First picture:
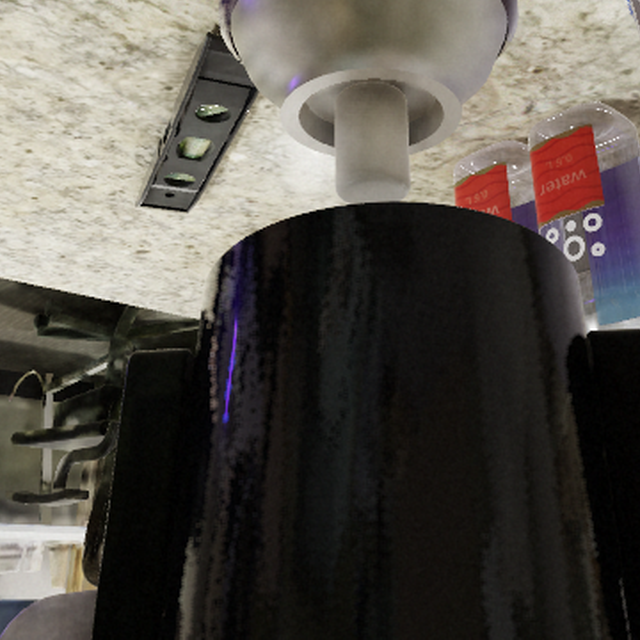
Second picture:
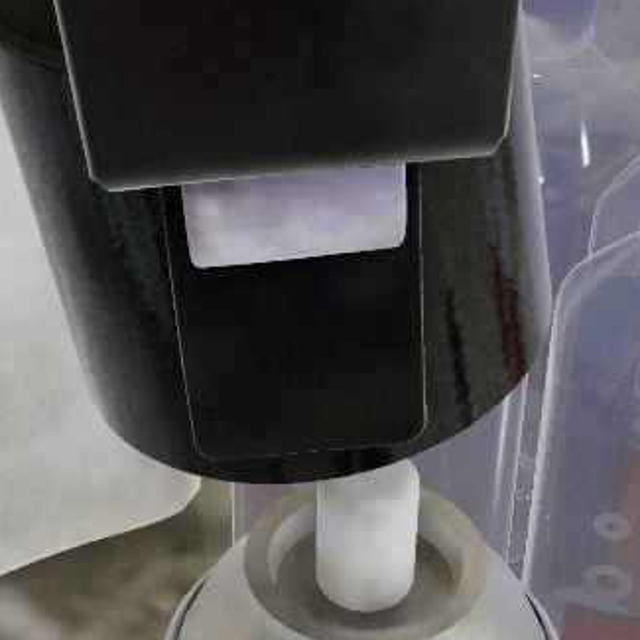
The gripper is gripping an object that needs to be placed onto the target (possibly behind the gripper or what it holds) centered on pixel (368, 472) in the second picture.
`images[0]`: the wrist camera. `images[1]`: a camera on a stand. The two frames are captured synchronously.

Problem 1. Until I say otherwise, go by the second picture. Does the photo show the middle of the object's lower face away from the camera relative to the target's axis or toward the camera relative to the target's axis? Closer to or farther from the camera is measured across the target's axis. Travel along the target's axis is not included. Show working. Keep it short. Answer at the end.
The second picture: leading end at (314, 321), target at (368, 472)
The first picture: leading end at (392, 305), target at (372, 194)
Let g be the gap along the axis, d the offset away from the second picture's camera, and s the offset to the right in the second picture
s ≈ -6.6 mm
In the second picture it looks 16.5 mm out along the axis: 0.75 g + 0.67 d + 0.01 s = 16.5
In the first picture it looks 2.5 mm across the axis (right is positive): 1.0 d - 0.04 s = 2.5
Solving: g = 20.1 mm, d = 2.2 mm
Final answer: away

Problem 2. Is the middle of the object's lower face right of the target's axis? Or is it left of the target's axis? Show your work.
Leading end at (314, 321), target at (368, 472)
Gap along the axis ≈ 20.2 mm
Pushed straight on, it lands at (313, 458)
Its miss has a component of 55.8 px left
Scale that way ≈ 8.51 px/mm
Offset = 55.8 / 8.51 = 6.6 mm
Final answer: left

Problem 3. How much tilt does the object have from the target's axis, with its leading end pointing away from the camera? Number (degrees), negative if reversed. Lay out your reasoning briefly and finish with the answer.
Leading end at (314, 321)
10 mm back along its center line: (298, 247)
If it were straight, that would be at (314, 245)
The difference has a component of 1.4 px toward the camera
At about 5.32 px/mm, that's 1.4 / 5.32 = 0.3 mm
Its rear end leans asin(0.3 / 10) = 2° that way, so its leading end points away from the camera
Final answer: 2

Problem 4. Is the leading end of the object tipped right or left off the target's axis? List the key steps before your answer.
Leading end at (314, 321)
10 mm back along its center line: (298, 247)
If it were straight, that would be at (314, 245)
The difference has a component of 15.6 px left
At about 9.37 px/mm, that's 15.6 / 9.37 = 1.7 mm
Its rear end leans asin(1.7 / 10) = 10° that way, so its leading end points right
Final answer: right
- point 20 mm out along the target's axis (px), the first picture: (375, 318)
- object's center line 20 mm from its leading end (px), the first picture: (394, 448)
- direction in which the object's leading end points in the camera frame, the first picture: [-0.02, -0.78, 0.63]
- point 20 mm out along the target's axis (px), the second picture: (373, 336)
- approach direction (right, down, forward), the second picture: [0.02, 0.76, 0.65]
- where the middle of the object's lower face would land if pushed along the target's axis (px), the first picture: (389, 176)

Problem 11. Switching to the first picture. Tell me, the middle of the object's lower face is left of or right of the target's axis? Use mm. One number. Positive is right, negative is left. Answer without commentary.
2.6

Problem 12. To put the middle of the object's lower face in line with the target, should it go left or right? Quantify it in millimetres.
left, 2.6 mm
